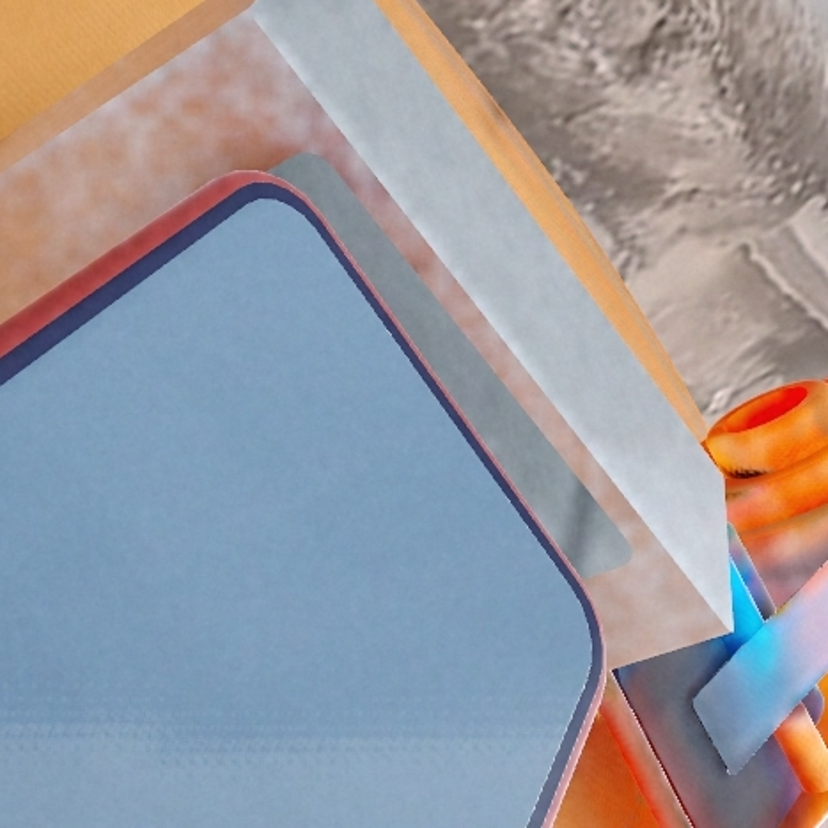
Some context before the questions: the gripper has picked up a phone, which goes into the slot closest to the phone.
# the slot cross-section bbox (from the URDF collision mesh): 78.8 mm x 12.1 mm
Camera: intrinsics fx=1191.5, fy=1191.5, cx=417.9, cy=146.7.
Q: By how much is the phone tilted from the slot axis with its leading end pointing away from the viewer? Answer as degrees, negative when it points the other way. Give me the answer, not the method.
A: +2
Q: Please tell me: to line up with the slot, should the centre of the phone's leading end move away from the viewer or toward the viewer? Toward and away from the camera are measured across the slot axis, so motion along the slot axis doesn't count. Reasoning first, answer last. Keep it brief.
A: Leading end at (427, 406), slot at (453, 383)
Gap along the axis ≈ 11.0 mm
Pushed straight in, it lands at (441, 352)
Its miss has a component of 26.5 px toward the viewer
Scale that way ≈ 5.74 px/mm
Offset = 26.5 / 5.74 = 4.6 mm
Final answer: away
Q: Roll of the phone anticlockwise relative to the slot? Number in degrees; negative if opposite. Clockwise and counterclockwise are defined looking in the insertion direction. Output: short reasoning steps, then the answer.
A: Across its leading end, its midline runs from (275, 193) to (575, 613)
Matched to the slot, that would run from (291, 183) to (557, 618)
So it's rolled about 5° anticlockwise
Final answer: +5
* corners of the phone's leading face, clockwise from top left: (250, 210), (302, 175), (607, 603), (545, 622)
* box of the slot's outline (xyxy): [242, 143, 642, 584]
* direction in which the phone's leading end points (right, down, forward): [0.42, -0.36, 0.83]
